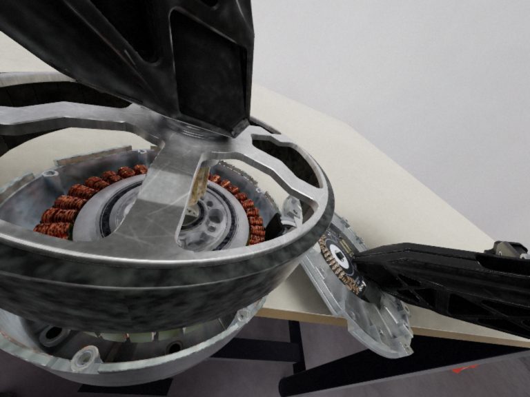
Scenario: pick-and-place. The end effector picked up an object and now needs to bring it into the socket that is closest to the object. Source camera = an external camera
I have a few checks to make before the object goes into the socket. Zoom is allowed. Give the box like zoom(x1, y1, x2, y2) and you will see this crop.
zoom(90, 120, 260, 290)
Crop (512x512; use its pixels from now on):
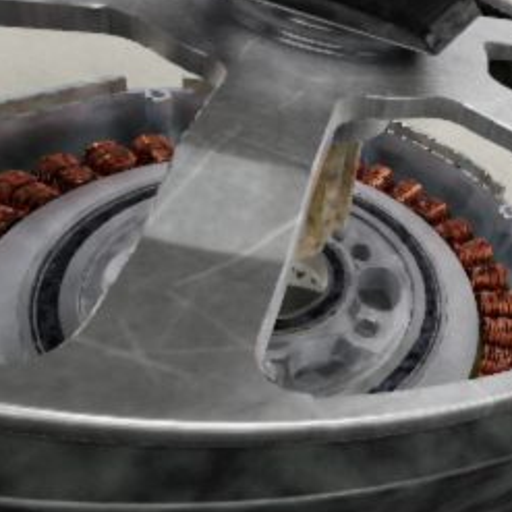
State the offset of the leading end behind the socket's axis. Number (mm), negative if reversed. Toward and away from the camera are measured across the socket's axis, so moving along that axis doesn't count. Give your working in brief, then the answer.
Leading end at (297, 242), socket at (269, 272)
Gap along the axis ≈ 9.5 mm
Pushed straight in, it lands at (289, 294)
Its miss has a component of 20.7 px toward the viewer
Scale that way ≈ 5.54 px/mm
Offset = 20.7 / 5.54 = 3.7 mm
Answer: -3.7
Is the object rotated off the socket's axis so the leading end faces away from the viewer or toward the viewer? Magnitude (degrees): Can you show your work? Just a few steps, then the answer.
If it were straight, the object would be seen about 47° from end-on
It's seen about 48° from end-on
Its top leans 48 - 47 = 1° away from the viewer, so its leading end points toward the viewer
Answer: Toward, 1 deg
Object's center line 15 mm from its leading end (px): (309, 137)
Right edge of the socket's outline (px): (328, 276)
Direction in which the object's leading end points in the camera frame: [-0.33, 0.74, 0.58]
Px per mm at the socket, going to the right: 8.2
